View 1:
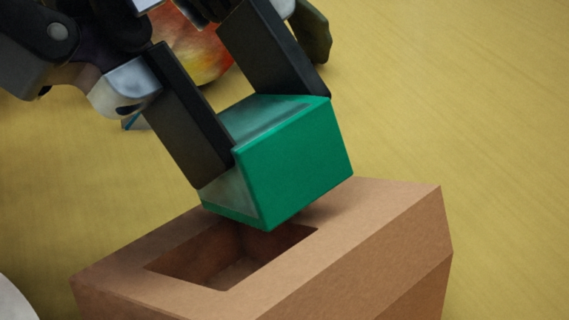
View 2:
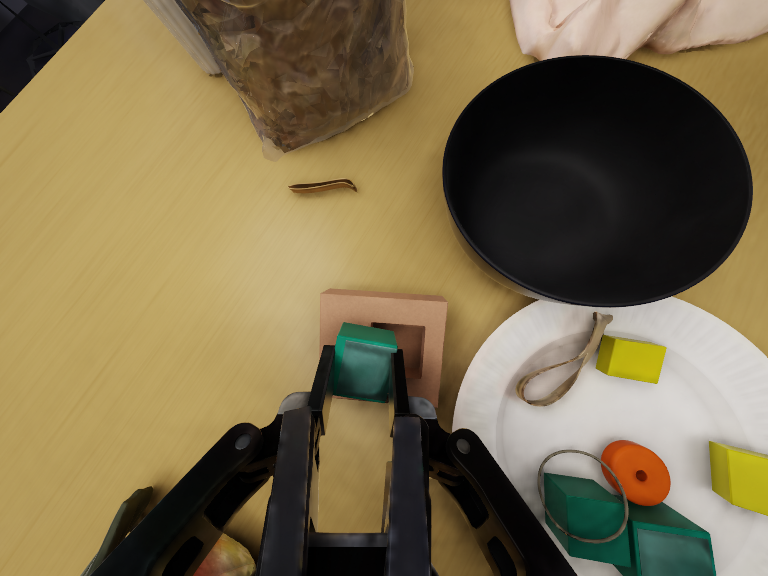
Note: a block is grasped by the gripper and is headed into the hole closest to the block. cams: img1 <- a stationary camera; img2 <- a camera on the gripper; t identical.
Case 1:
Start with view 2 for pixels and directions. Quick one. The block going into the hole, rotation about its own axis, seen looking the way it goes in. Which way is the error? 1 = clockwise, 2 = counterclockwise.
1

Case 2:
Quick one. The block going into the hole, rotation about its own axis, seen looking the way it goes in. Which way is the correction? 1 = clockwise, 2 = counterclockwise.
2

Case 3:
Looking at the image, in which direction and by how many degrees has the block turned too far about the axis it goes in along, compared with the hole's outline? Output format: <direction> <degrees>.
clockwise 9

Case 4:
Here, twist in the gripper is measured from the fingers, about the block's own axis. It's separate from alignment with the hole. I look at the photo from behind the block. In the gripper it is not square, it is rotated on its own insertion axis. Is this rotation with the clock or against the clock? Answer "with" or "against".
with

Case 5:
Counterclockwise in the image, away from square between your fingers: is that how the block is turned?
No

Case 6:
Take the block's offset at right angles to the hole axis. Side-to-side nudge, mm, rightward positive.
21.3 mm

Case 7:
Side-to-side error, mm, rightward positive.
-21.3 mm

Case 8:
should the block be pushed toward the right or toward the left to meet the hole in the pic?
toward the right

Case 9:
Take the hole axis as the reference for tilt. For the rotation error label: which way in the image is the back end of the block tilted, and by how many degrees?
Right, 6°
